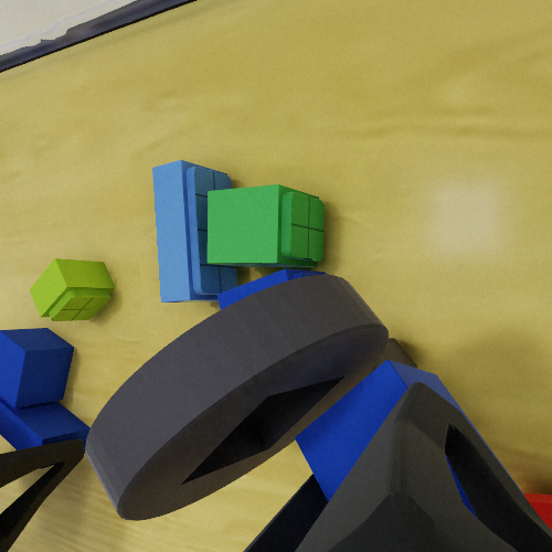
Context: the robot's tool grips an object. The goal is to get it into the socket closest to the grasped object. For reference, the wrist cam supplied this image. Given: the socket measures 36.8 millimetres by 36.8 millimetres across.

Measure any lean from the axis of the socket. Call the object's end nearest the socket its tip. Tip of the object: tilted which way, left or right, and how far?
6° to the right

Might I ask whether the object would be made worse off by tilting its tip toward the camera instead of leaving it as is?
No

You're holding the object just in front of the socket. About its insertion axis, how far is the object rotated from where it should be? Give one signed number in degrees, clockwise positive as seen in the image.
+7°

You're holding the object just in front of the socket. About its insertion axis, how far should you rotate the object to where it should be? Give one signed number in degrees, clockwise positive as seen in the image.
-7°

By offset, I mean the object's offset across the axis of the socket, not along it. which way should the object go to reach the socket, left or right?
left
